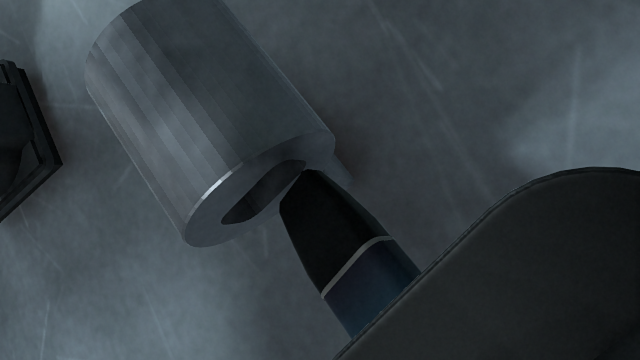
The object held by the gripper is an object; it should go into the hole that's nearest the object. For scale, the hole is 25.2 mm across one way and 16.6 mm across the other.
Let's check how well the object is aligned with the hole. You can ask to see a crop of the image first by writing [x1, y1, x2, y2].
[140, 40, 450, 350]
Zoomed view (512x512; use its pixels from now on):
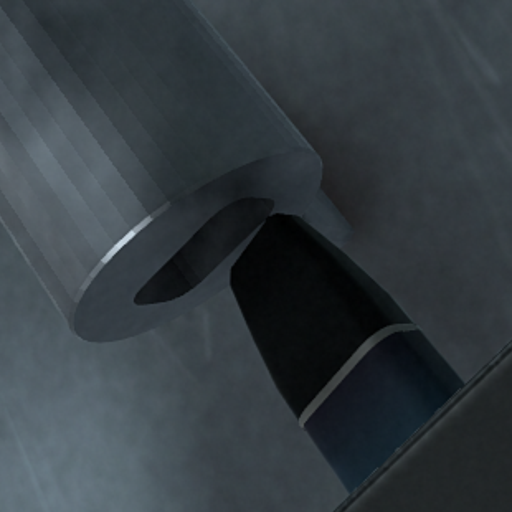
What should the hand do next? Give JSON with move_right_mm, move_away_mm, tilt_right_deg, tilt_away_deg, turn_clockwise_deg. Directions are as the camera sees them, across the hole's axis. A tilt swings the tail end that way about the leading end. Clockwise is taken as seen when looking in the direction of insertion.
{"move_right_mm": -7.4, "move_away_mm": -3.8, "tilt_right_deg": 0, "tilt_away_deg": 13, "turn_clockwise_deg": 7}
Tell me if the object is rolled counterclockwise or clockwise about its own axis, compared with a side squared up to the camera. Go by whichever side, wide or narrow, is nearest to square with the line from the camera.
Counterclockwise
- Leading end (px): (258, 243)
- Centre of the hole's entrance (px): (205, 252)
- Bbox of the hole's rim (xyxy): [134, 197, 274, 304]
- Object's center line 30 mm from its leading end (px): (371, 392)
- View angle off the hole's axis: 71.0 degrees
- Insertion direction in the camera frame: [-0.59, -0.76, 0.28]
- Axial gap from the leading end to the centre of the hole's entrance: 3 mm
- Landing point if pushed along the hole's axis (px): (248, 230)
